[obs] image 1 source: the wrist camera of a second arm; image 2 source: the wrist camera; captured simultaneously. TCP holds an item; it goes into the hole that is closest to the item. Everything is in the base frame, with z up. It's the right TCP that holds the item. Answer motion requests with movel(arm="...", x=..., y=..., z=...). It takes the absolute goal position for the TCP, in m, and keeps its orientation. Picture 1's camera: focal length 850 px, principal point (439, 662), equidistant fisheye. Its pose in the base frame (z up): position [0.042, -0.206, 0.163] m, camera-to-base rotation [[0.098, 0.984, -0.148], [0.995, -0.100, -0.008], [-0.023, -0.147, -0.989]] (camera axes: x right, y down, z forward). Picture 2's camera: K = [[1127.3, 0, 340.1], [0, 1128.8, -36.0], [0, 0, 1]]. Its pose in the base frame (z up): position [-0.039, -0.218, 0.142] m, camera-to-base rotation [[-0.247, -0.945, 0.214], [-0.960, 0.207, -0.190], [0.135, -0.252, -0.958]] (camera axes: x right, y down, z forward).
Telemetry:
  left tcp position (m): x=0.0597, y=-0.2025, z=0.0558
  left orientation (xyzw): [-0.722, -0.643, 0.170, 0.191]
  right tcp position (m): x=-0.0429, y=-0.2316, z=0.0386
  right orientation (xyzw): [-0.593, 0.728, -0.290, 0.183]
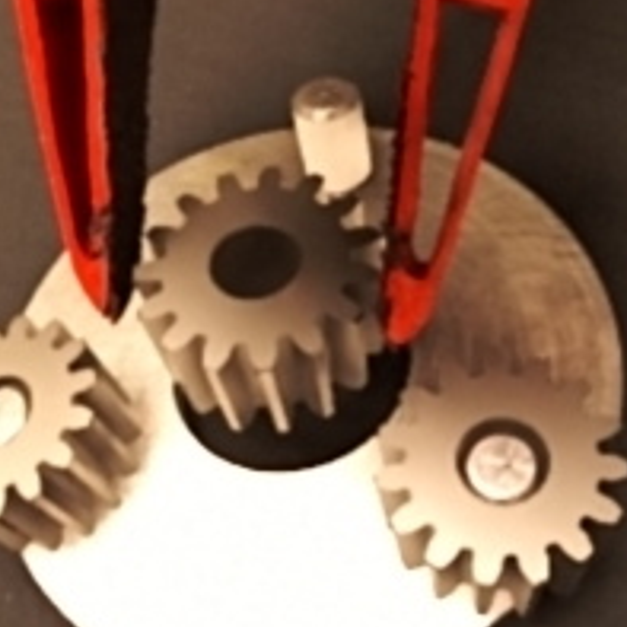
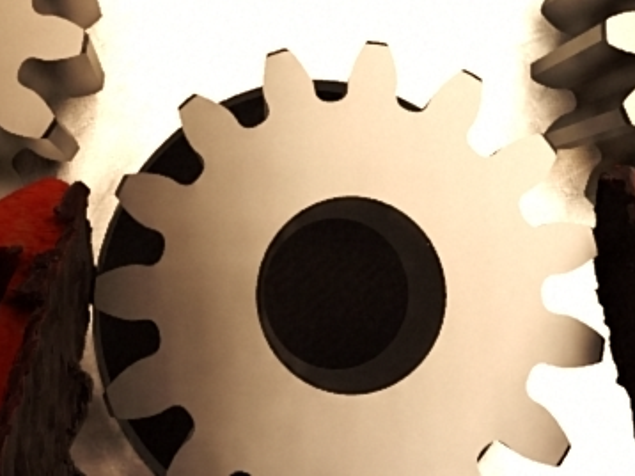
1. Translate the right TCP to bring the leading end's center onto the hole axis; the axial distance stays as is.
movel(arm="right", x=-0.0439, y=-0.2311, z=0.0386)
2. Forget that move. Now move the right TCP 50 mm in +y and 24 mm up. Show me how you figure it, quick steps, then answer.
Now at x=-0.0429, y=-0.2316, z=0.0386
Move by x=0.0000, y=0.0500, z=0.0240
x: -0.0429 + 0.0000 = -0.0429
y: -0.2316 + 0.0500 = -0.1816
z: 0.0386 + 0.0240 = 0.0626
Answer: movel(arm="right", x=-0.0429, y=-0.1816, z=0.0626)
